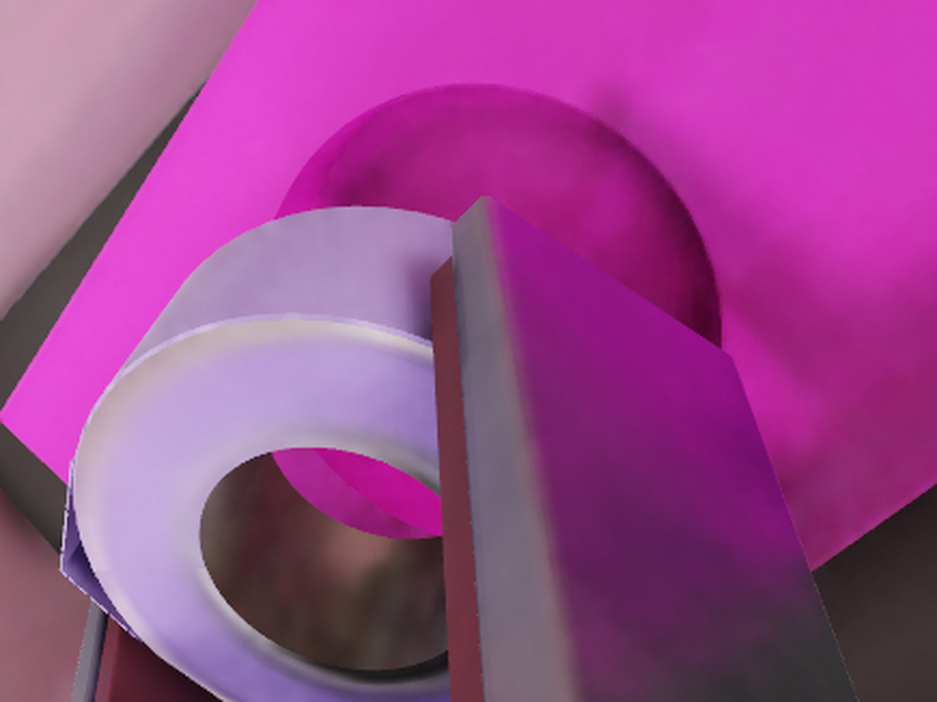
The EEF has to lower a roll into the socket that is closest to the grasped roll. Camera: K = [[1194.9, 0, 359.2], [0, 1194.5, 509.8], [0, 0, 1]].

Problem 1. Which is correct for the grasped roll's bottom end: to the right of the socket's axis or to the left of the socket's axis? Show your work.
Leading end at (370, 440), socket at (458, 335)
Gap along the axis ≈ 21.3 mm
Pushed straight in, it lands at (449, 362)
Its miss has a component of 8.2 px to the left
Scale that way ≈ 9.38 px/mm
Offset = 8.2 / 9.38 = 0.9 mm
=> Left

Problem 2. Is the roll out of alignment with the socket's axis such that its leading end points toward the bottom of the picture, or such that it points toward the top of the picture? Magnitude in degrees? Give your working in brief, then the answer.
Leading end at (370, 440)
10 mm back along its center line: (342, 511)
If it were straight, that would be at (324, 487)
The difference has a component of 22.3 px toward the bottom of the picture
At about 10.89 px/mm, that's 22.3 / 10.89 = 2.0 mm
Its back end leans asin(2.0 / 10) = 12° that way, so its leading end points toward the top of the picture
=> 12 degrees up

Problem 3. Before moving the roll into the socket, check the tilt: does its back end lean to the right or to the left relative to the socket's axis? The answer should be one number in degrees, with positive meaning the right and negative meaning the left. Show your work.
Leading end at (370, 440)
10 mm back along its center line: (342, 511)
If it were straight, that would be at (324, 487)
The difference has a component of 16.5 px to the right
At about 11.38 px/mm, that's 16.5 / 11.38 = 1.4 mm
Its back end leans asin(1.4 / 10) = 8° that way, so its leading end points to the left
=> 8

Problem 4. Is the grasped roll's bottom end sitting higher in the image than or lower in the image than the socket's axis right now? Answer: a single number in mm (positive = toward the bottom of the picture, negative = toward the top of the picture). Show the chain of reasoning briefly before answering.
Leading end at (370, 440), socket at (458, 335)
Gap along the axis ≈ 21.3 mm
Pushed straight in, it lands at (449, 362)
Its miss has a component of 28.3 px toward the bottom of the picture
Scale that way ≈ 9.29 px/mm
Offset = 28.3 / 9.29 = 3.0 mm
=> 3.0

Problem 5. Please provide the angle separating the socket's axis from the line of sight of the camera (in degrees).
26

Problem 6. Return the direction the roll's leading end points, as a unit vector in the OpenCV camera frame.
[0.24, -0.62, 0.75]

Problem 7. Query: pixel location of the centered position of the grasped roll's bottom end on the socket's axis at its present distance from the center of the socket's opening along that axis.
(380, 410)

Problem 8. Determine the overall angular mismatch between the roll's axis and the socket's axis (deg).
15
